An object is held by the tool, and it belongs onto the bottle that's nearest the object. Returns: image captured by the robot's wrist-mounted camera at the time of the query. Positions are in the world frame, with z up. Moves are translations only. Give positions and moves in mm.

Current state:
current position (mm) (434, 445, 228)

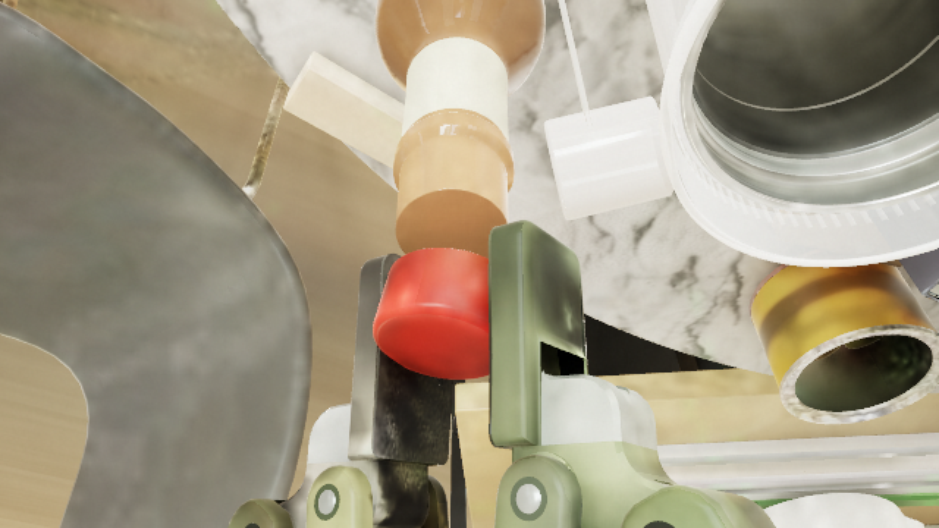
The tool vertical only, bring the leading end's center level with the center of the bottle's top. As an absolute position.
(434, 445, 213)
